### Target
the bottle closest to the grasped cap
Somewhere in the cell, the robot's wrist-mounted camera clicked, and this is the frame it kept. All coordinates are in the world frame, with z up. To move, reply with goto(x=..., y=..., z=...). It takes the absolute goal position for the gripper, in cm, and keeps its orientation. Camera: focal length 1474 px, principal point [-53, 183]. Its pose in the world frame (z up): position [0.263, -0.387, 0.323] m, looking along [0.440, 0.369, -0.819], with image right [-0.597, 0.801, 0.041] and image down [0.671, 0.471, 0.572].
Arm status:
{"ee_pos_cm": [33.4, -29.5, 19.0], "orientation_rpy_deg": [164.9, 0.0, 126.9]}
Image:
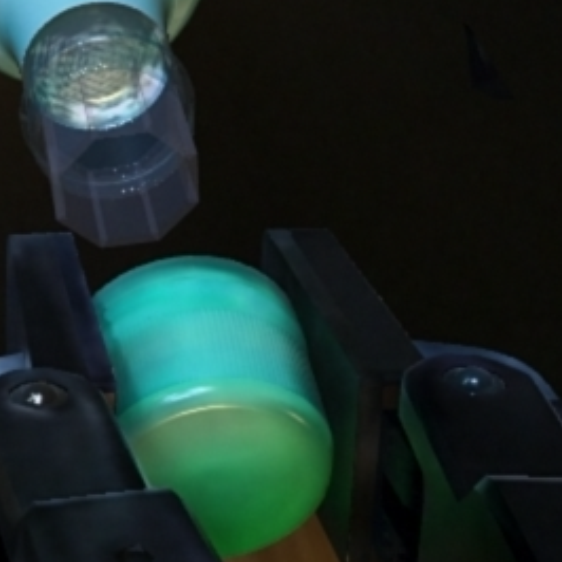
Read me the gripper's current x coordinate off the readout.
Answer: 33.4 cm
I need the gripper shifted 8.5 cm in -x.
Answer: goto(x=24.9, y=-29.5, z=19.0)
